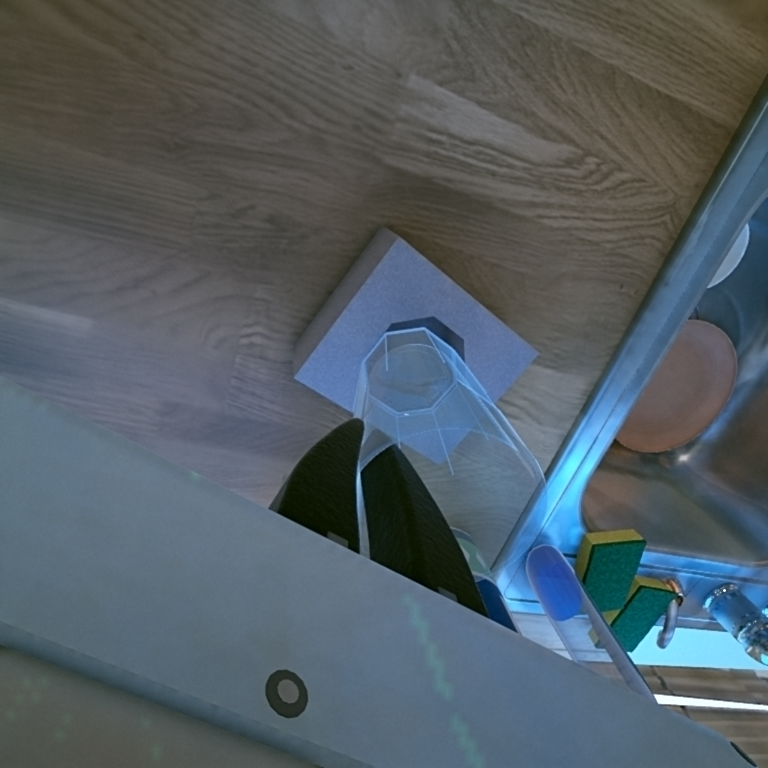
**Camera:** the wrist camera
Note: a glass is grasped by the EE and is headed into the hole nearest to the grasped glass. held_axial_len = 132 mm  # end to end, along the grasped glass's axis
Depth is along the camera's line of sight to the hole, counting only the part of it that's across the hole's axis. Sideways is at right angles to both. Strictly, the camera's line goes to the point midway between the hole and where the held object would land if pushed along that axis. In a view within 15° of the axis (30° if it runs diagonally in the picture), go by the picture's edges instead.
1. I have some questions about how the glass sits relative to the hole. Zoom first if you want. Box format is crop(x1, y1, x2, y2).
crop(260, 250, 560, 550)
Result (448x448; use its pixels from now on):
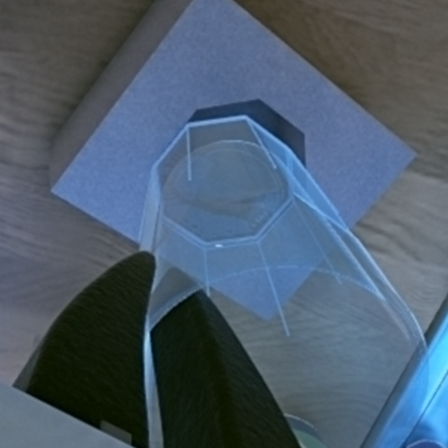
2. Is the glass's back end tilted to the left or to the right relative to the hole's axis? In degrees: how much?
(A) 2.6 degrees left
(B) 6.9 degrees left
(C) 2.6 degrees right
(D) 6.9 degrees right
B
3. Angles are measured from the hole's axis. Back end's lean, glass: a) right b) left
b
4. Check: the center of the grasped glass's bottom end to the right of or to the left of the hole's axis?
left
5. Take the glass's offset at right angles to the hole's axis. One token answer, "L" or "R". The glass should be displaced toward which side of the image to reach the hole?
R
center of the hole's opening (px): (234, 175)
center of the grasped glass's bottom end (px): (223, 182)
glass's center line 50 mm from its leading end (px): (237, 239)
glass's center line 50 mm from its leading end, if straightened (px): (256, 237)
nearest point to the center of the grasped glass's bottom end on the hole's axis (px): (236, 178)
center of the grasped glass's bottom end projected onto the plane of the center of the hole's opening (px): (221, 178)
